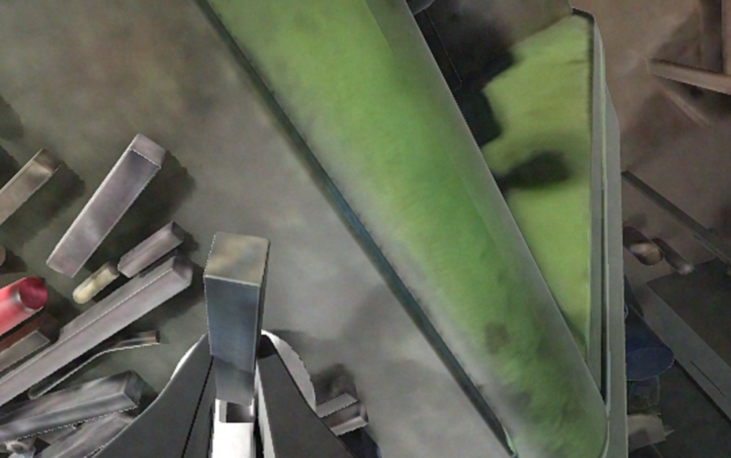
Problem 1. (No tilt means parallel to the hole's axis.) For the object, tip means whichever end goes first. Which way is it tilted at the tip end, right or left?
left
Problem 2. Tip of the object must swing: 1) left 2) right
2
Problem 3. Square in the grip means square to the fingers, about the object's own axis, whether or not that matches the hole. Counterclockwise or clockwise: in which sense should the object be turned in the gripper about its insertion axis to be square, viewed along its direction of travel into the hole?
Counterclockwise
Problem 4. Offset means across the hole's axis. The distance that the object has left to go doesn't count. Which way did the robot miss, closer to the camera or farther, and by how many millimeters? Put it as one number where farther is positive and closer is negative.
-0.7 mm
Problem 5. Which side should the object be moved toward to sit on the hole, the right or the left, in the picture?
left
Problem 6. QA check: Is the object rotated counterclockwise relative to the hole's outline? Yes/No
No
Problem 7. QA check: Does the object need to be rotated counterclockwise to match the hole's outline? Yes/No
Yes
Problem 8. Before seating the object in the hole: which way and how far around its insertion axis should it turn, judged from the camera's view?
counterclockwise 9°
